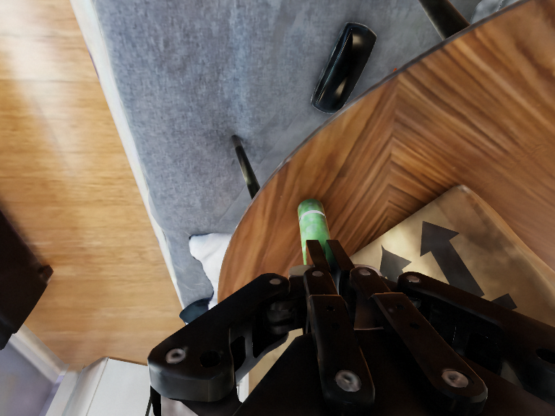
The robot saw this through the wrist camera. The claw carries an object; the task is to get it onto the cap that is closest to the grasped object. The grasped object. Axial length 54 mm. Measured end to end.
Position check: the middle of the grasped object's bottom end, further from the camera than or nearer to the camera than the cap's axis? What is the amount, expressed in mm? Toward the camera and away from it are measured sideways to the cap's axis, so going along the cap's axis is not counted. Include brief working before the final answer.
Leading end at (312, 217), cap at (311, 216)
Gap along the axis ≈ 3.3 mm
Pushed straight on, it lands at (311, 214)
Its miss has a component of 1.7 px nearer to the camera
Scale that way ≈ 1.11 px/mm
Offset = 1.7 / 1.11 = 1.5 mm
So: 1.5 mm nearer
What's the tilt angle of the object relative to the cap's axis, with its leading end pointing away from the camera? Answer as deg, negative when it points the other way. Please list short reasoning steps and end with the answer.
If it were straight, the object would be seen about 41° from end-on
It's seen about 45° from end-on
Its rear end leans 45 - 41 = 4° further from the camera, so its leading end points nearer to the camera
So: -4
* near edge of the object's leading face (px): (310, 209)
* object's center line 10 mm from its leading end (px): (314, 228)
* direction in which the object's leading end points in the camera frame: [-0.04, -0.67, 0.74]
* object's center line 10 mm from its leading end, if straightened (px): (314, 227)
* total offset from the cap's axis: 1.5 mm
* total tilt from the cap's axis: 4°
